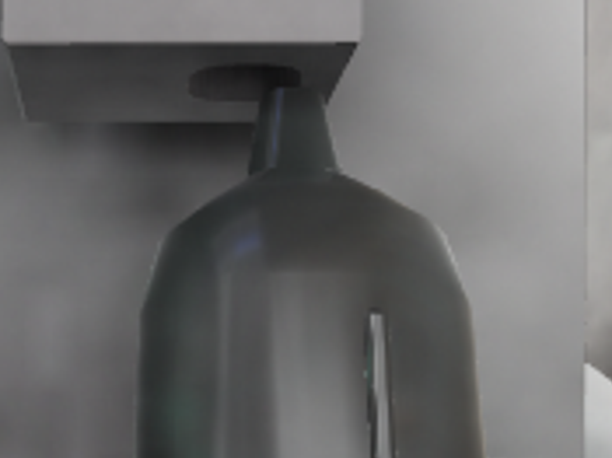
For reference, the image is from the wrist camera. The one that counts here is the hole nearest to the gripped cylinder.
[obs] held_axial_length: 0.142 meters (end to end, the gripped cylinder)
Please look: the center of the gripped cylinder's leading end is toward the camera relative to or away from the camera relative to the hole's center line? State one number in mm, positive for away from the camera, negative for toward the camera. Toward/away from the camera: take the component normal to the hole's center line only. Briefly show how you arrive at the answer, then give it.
Leading end at (289, 103), hole at (244, 83)
Gap along the axis ≈ 4.0 mm
Pushed straight in, it lands at (290, 77)
Its miss has a component of 4.4 px toward the camera
Scale that way ≈ 2.21 px/mm
Offset = 4.4 / 2.21 = 2.0 mm
=> -2.0

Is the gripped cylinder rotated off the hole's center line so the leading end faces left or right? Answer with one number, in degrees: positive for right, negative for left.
-2

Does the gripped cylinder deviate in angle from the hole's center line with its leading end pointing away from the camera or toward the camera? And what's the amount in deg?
Away, 13°

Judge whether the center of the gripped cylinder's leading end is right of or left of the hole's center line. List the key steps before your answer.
Leading end at (289, 103), hole at (244, 83)
Gap along the axis ≈ 4.0 mm
Pushed straight in, it lands at (290, 77)
Its miss has a component of 45.2 px right
Scale that way ≈ 6.73 px/mm
Offset = 45.2 / 6.73 = 6.7 mm
=> Right

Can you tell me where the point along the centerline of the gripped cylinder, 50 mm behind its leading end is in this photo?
(300, 424)

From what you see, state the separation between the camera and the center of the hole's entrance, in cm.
19.9 cm

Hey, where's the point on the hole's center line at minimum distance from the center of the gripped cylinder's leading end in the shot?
(244, 109)
